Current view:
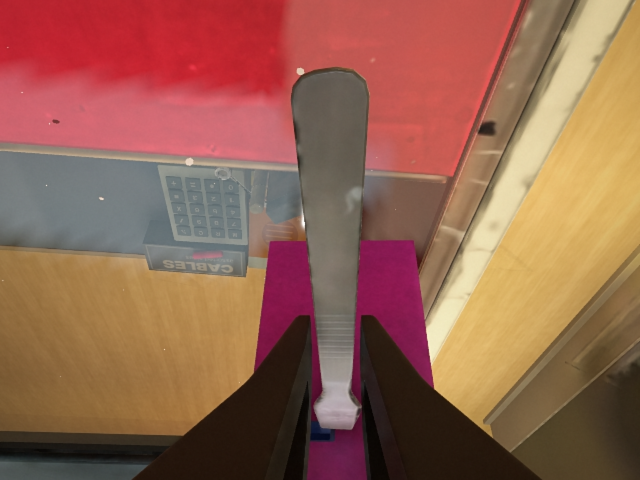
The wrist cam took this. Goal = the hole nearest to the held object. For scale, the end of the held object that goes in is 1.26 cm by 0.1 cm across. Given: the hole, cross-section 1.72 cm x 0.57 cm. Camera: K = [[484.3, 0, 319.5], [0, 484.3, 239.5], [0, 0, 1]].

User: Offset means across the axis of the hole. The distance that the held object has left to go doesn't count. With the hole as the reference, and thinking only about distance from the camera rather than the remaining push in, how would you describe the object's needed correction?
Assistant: Further from the camera
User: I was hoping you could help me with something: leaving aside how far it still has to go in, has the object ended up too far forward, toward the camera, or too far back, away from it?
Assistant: forward
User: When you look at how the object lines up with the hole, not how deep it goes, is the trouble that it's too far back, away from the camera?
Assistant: No
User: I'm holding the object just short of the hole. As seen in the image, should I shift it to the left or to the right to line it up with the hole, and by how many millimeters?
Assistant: To the left, 11 mm
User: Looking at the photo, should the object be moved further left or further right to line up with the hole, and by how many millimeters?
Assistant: Further left, 11 mm
